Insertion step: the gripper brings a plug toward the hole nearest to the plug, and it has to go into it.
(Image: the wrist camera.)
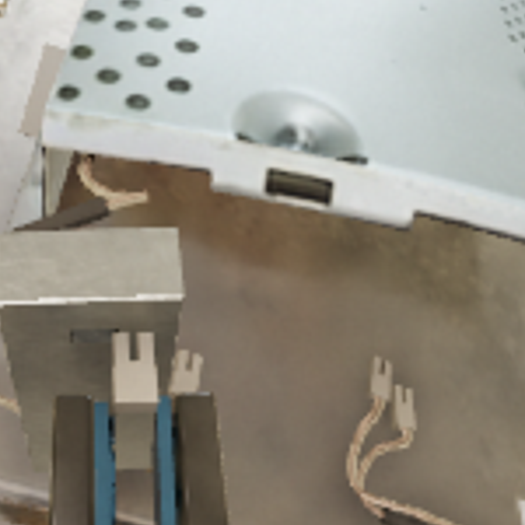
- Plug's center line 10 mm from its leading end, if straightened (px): (136, 394)
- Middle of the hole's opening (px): (95, 336)
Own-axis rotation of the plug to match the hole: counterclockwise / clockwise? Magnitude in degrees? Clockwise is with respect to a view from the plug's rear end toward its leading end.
Unclear from this view: somewhere between 15° clockwise and 24° counterclockwise. I'd look again from closer, or from another side.
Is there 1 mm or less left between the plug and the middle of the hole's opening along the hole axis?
Yes
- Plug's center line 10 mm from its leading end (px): (135, 390)
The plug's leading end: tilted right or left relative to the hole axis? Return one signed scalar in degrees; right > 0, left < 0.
1
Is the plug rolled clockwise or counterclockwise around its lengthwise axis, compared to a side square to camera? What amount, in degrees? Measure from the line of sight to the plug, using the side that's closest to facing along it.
Unclear from this view: somewhere between 12° clockwise and 27° counterclockwise. I'd look again from closer, or from another side.
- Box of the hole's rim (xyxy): [70, 328, 119, 343]
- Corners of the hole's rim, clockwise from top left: (70, 330), (119, 328), (118, 341), (71, 343)
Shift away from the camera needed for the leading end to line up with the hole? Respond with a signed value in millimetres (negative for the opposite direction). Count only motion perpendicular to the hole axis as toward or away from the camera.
0.1
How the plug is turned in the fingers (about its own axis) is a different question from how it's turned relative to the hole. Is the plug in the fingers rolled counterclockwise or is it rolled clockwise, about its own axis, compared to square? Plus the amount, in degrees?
Hard to tell from this view: probably between 23° clockwise and 17° counterclockwise. I'd look again from closer, or from another side.
